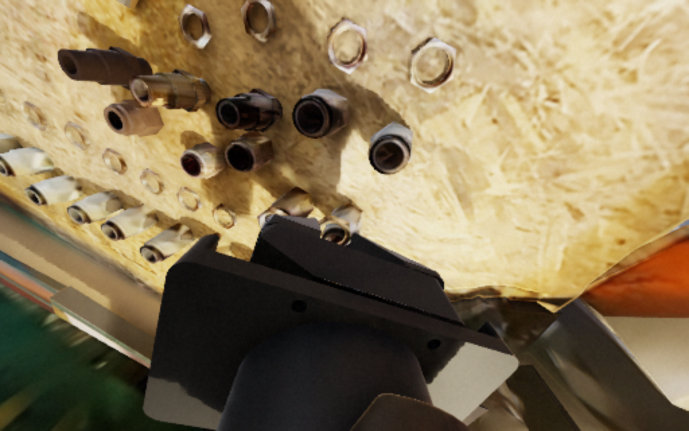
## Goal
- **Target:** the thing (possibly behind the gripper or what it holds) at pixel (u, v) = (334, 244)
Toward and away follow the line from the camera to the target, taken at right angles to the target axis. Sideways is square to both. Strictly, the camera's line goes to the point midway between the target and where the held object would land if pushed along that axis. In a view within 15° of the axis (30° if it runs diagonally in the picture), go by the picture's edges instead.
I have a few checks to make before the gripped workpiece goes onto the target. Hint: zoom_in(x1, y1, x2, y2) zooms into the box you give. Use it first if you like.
zoom_in(250, 140, 390, 280)
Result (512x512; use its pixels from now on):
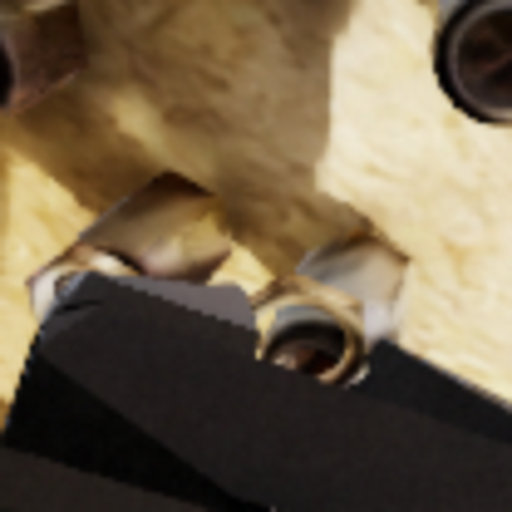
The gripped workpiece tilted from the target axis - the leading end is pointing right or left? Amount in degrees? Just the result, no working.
14.6° left
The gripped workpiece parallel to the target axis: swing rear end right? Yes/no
no
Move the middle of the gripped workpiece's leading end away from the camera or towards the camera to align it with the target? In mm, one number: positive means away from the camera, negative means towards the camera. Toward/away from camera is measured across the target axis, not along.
10.7
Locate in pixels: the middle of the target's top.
(308, 381)
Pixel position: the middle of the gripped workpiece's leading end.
(298, 338)
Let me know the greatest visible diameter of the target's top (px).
106
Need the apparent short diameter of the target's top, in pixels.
84
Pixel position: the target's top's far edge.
(287, 417)
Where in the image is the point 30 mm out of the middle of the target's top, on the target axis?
(255, 477)
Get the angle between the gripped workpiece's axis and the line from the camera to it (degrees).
32.3
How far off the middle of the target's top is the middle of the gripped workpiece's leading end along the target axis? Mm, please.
3.8 mm
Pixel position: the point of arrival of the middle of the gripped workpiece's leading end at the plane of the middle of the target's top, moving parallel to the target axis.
(304, 328)
